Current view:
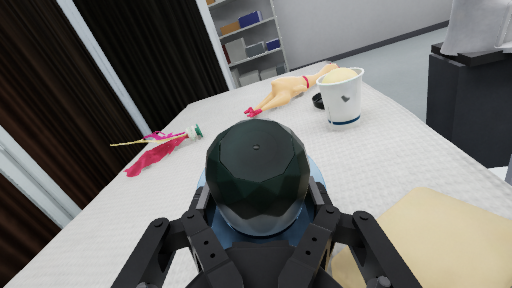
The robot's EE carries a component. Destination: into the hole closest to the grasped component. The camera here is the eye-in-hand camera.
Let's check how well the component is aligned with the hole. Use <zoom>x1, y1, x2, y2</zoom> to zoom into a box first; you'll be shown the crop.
<zoom>190, 118, 360, 288</zoom>
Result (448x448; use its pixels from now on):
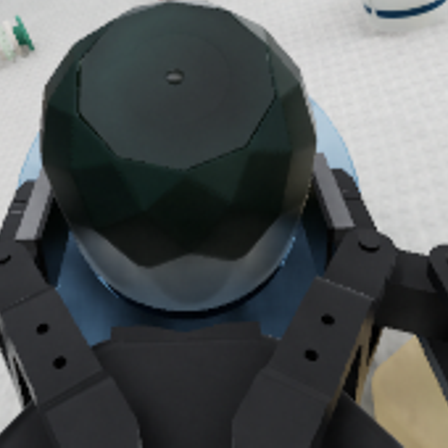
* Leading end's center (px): [184, 186]
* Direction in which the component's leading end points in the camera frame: [0.05, 0.55, 0.83]
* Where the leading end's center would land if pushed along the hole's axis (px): [185, 194]
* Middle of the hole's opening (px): [185, 197]
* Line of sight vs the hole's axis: 15 degrees
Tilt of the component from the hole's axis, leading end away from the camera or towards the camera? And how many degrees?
Towards, 6 degrees
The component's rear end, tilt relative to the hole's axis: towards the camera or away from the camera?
Away
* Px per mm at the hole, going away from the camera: 2.9
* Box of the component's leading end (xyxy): [68, 87, 301, 311]
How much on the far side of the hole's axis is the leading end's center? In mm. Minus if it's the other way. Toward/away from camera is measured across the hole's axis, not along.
0.8
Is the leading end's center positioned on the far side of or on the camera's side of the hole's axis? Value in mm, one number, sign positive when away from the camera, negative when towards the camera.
0.8
